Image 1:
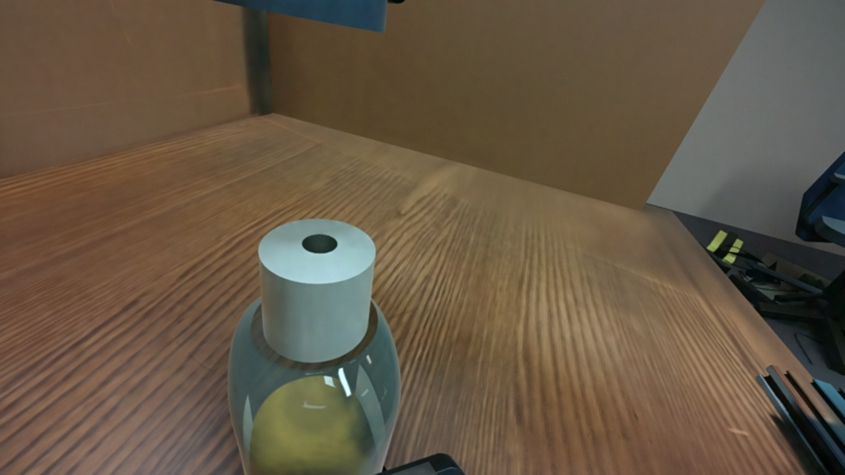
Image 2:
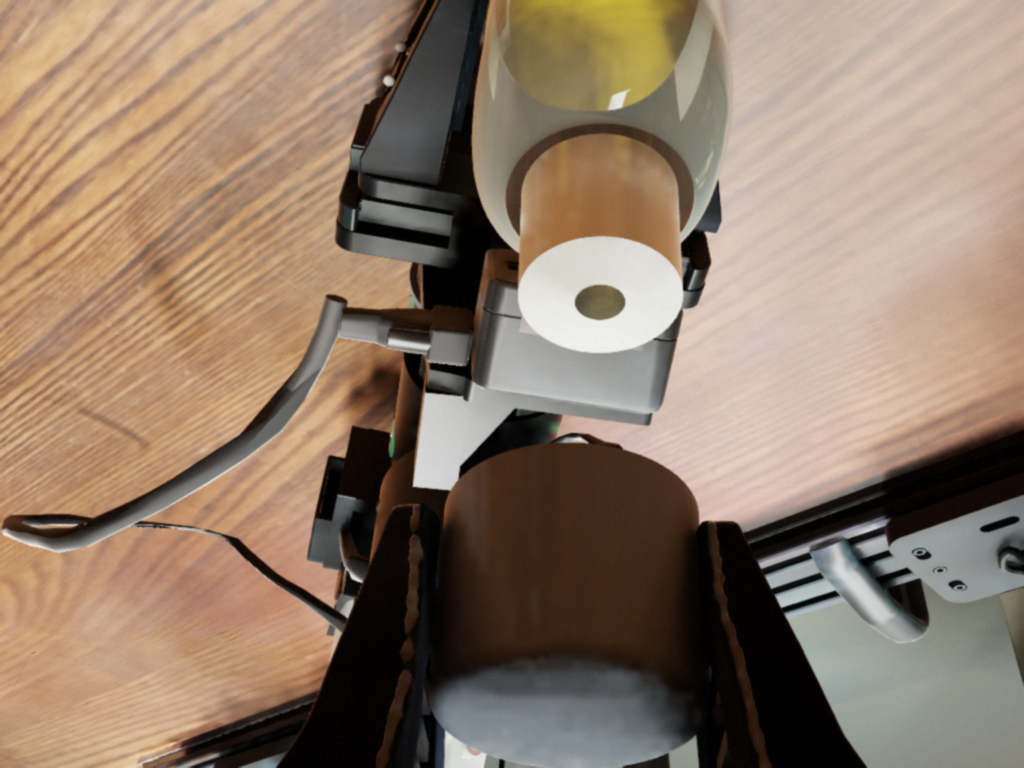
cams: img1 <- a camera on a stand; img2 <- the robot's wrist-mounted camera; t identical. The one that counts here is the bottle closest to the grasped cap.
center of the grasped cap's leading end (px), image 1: (290, 13)
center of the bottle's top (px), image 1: (319, 243)
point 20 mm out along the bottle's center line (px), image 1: (321, 162)
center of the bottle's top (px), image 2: (600, 302)
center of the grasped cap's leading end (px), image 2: (570, 520)
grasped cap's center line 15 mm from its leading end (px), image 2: (569, 627)
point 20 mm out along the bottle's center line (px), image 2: (600, 400)
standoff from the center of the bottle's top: 44.4 mm
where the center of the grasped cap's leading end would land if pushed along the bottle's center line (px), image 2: (574, 275)
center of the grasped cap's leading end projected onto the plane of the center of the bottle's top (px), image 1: (294, 233)
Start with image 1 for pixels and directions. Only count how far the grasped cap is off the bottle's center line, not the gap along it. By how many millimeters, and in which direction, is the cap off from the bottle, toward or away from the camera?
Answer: 4.5 mm away from the camera
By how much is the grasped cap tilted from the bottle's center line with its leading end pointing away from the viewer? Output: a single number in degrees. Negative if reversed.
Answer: -1
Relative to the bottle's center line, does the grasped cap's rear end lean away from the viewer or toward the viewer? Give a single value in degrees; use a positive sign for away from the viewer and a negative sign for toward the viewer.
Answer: 1
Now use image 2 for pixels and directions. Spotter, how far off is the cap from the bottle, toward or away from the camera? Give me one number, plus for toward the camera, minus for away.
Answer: +6.0 mm
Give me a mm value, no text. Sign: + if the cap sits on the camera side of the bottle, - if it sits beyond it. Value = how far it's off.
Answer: 6.0
